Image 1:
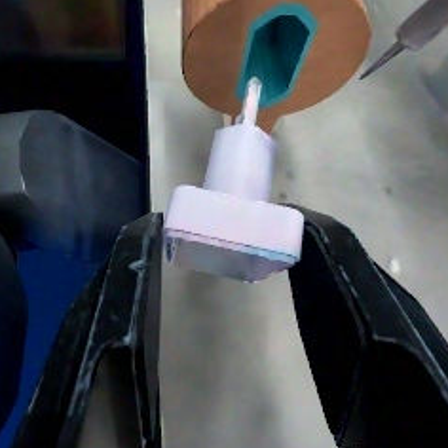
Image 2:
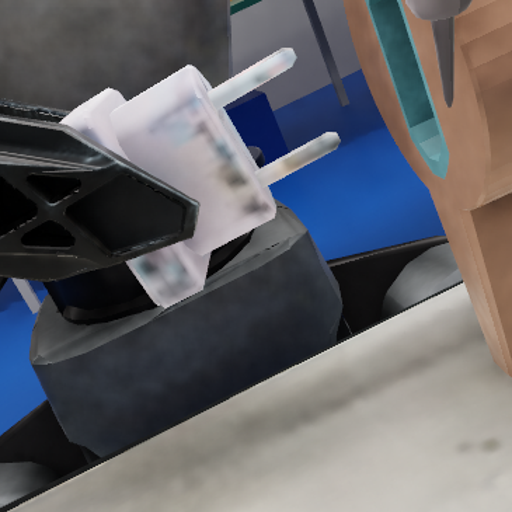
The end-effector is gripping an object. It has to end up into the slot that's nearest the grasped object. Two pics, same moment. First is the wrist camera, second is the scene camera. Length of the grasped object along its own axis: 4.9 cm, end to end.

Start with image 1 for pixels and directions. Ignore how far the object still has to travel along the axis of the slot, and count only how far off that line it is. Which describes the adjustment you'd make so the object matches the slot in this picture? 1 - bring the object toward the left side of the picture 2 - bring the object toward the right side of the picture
2
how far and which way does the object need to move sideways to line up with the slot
8.4 mm right
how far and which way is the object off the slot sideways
8.4 mm left
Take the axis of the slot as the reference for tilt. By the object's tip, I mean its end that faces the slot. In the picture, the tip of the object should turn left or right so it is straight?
left
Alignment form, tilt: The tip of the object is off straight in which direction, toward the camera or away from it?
The tip is off straight by 3° toward the camera.
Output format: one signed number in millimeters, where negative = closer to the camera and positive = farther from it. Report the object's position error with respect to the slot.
-3.6
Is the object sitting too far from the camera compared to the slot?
No
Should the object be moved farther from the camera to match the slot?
Yes
